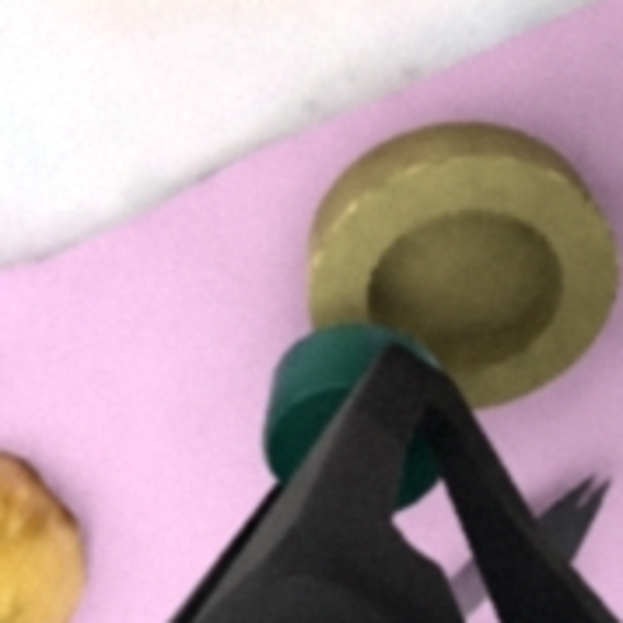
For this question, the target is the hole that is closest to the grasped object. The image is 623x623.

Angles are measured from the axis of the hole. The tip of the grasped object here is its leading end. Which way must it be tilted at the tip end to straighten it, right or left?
left
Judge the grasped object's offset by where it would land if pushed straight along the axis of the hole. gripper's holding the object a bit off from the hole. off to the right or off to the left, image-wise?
to the left
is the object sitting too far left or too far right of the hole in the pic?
too far left
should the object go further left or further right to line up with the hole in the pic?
further right
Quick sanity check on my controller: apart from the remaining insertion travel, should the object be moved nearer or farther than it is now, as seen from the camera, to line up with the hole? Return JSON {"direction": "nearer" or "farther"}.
{"direction": "nearer"}
